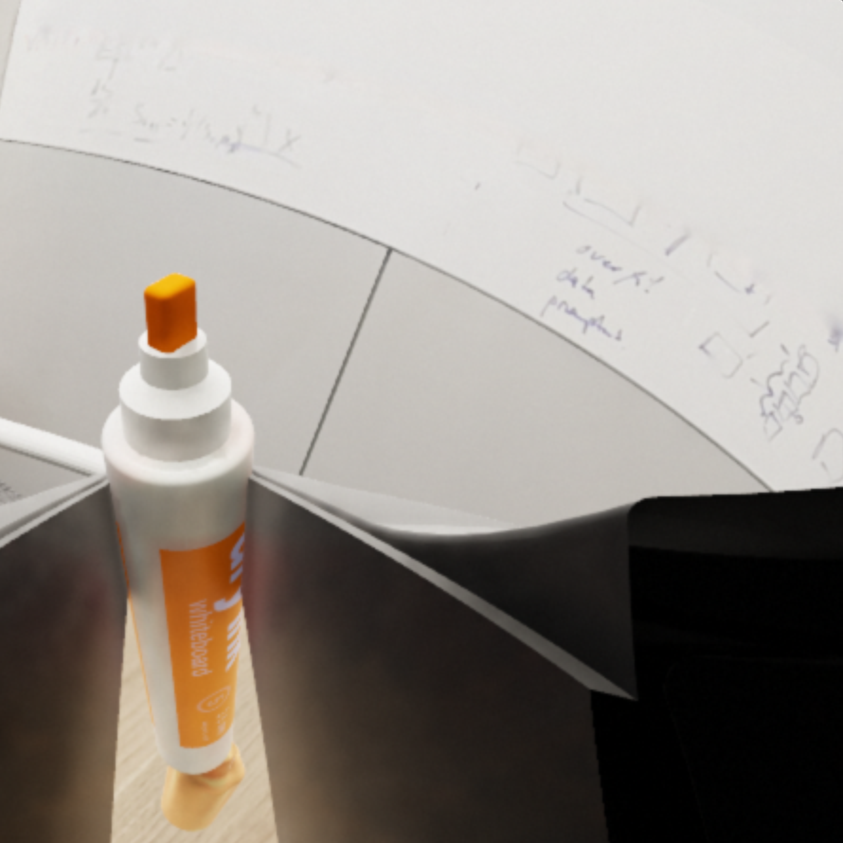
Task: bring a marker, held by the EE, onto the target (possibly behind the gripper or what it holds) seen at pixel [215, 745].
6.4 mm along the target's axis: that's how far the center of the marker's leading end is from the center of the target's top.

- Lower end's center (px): (194, 738)
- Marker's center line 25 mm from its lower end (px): (191, 690)
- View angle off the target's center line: 40°
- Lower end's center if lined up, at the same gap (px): (222, 729)
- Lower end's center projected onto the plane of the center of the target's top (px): (187, 754)
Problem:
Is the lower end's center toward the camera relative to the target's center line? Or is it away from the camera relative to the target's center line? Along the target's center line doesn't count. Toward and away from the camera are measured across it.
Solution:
Toward
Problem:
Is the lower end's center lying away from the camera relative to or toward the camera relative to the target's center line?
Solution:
Toward
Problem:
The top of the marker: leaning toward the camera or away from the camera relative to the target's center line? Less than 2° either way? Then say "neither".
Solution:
Toward
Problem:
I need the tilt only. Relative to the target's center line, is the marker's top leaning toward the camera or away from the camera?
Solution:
Toward
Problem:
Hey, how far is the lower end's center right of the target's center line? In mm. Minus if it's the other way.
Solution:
-5.3
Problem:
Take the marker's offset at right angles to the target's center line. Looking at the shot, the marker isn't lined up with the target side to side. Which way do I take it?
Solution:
Right
